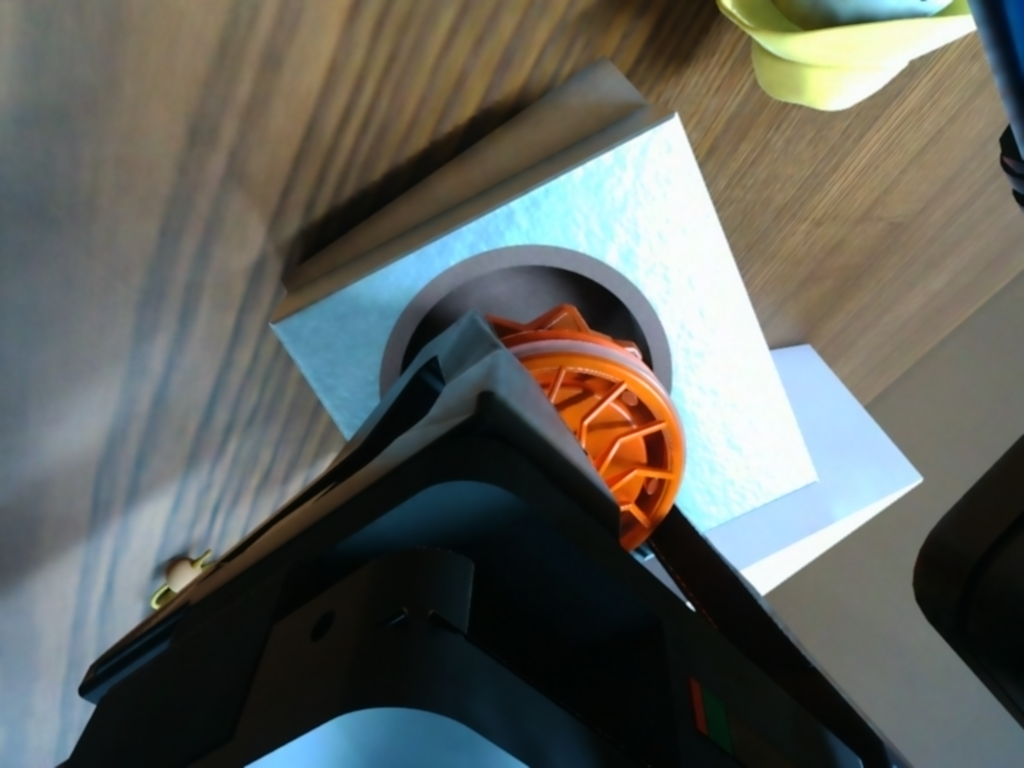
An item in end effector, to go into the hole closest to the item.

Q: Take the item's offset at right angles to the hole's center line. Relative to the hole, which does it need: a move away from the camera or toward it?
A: toward
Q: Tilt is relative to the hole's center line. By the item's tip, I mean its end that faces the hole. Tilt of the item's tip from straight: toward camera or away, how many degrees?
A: Toward, 4.3°
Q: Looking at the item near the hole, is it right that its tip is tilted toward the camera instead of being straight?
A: Yes
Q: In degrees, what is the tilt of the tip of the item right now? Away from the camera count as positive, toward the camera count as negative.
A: -4.3°
